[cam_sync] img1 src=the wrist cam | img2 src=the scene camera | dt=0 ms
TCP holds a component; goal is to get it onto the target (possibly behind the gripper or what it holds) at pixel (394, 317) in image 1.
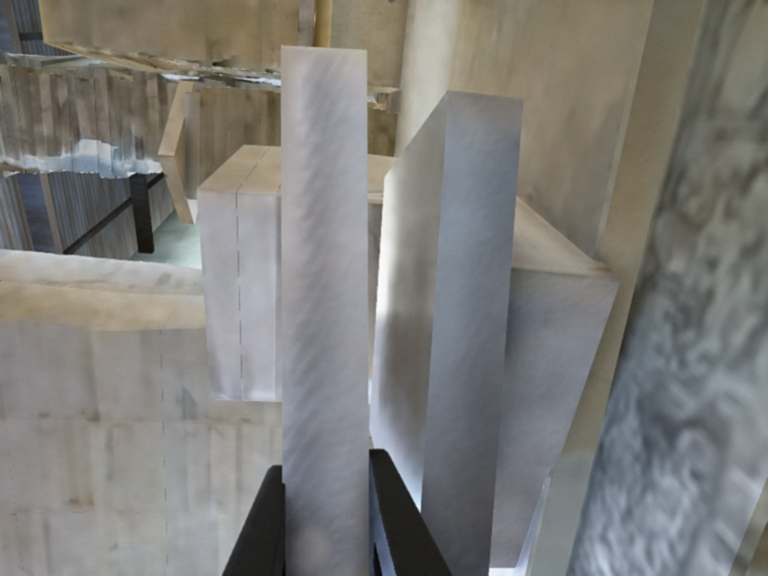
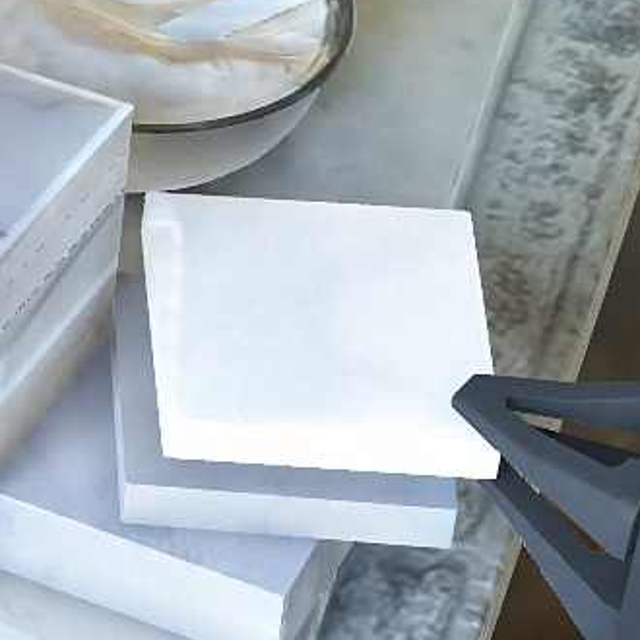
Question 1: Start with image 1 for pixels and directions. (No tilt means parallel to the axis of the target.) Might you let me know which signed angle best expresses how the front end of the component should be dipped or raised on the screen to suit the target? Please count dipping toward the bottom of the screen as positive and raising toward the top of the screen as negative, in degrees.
+4°

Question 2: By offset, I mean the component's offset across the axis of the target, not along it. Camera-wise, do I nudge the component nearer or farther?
farther
